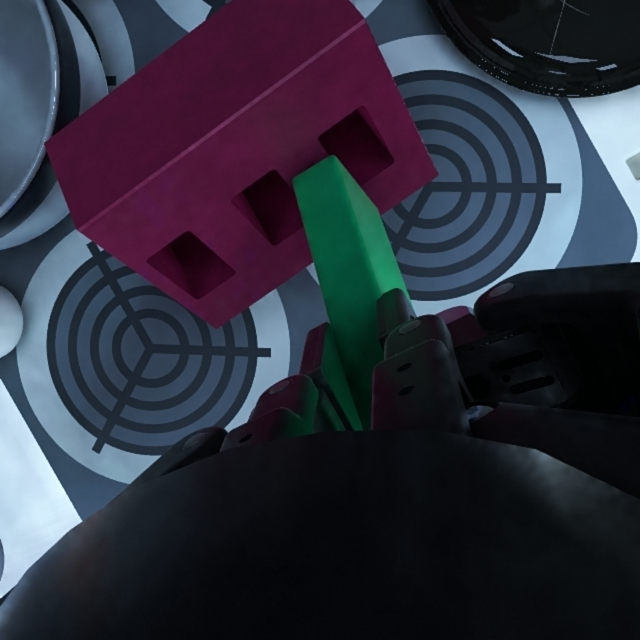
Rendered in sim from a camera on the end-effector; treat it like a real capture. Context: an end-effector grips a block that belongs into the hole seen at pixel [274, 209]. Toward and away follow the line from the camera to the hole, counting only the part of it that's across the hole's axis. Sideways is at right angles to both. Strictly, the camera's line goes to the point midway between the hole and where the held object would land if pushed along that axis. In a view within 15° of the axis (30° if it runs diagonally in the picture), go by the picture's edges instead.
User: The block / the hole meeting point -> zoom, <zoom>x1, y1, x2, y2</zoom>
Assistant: <zoom>140, 70, 450, 380</zoom>
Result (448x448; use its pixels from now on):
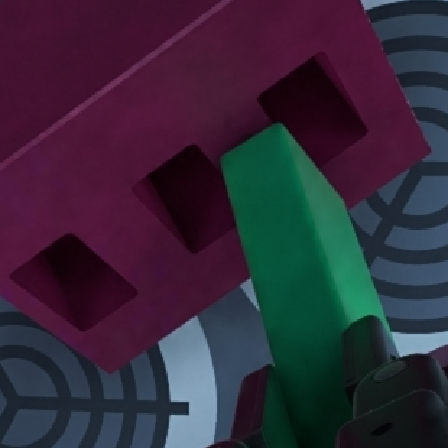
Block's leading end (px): [282, 178]
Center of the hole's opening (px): [194, 202]
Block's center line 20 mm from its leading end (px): [304, 247]
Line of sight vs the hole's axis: 50°
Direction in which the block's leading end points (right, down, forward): [-0.20, -0.76, 0.61]
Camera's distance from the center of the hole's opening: 23.1 cm
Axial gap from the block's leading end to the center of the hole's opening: 6.3 mm
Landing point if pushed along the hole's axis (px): [269, 158]
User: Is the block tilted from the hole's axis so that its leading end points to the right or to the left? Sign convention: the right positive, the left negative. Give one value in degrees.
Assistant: 11
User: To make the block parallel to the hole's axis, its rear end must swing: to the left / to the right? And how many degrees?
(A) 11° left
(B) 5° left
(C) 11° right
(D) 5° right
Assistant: C
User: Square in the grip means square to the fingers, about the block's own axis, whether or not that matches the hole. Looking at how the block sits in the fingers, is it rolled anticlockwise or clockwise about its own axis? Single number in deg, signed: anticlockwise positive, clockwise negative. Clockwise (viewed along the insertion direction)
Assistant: 6
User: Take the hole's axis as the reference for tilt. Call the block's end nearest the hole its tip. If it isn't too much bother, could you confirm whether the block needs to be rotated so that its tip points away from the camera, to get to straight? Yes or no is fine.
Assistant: No
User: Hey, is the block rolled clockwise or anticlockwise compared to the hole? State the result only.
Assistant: Anticlockwise
